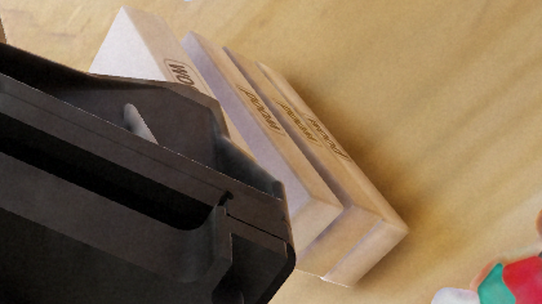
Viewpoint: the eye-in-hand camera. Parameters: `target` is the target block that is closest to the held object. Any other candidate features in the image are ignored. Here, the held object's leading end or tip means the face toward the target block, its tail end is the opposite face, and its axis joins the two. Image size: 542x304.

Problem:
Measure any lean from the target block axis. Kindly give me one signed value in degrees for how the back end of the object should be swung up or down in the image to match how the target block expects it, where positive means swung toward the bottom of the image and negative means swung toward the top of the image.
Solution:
-9°
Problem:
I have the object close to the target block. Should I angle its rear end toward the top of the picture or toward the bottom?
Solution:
Top
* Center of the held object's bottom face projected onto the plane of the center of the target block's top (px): (214, 135)
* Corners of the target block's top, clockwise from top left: (189, 26), (314, 195), (246, 265), (141, 87)
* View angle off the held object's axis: 55 degrees
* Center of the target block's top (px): (215, 133)
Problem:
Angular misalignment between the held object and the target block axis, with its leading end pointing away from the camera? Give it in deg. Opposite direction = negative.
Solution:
-6
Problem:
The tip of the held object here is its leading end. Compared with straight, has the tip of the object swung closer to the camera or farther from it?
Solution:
closer
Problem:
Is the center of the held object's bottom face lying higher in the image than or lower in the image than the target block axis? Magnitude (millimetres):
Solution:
1 mm lower
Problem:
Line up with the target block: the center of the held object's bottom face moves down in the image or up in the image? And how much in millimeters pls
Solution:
1 mm up
